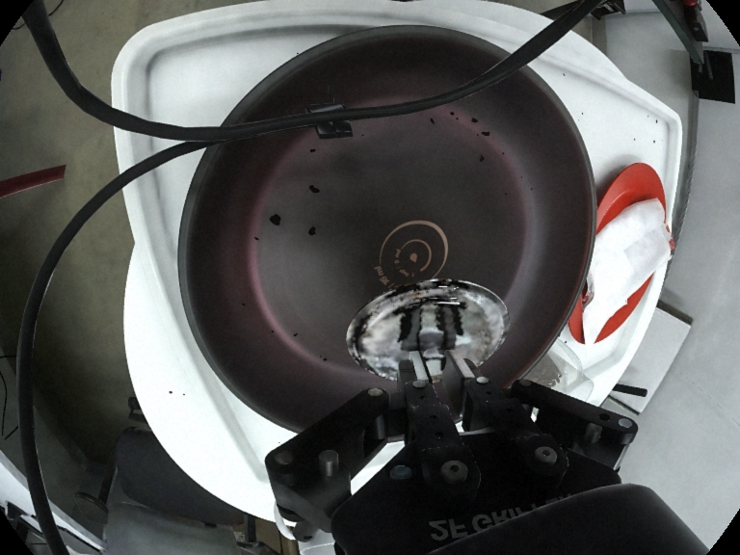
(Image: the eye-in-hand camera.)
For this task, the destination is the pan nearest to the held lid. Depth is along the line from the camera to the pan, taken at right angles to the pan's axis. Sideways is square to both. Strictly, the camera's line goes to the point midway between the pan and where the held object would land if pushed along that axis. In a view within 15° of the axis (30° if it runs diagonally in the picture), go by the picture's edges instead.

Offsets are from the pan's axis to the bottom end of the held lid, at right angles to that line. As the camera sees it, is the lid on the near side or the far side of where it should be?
the far side
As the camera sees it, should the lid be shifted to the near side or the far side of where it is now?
the near side
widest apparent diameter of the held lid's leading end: 164 px
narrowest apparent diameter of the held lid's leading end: 99 px
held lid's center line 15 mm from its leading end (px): (432, 361)
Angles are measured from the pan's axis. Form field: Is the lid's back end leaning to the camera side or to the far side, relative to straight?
The back end leans 4° to the far side.
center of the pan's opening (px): (443, 291)
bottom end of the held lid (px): (429, 340)
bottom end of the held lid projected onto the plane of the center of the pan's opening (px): (416, 322)
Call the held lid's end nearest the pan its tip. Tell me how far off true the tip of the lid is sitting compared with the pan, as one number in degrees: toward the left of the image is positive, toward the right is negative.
-22°
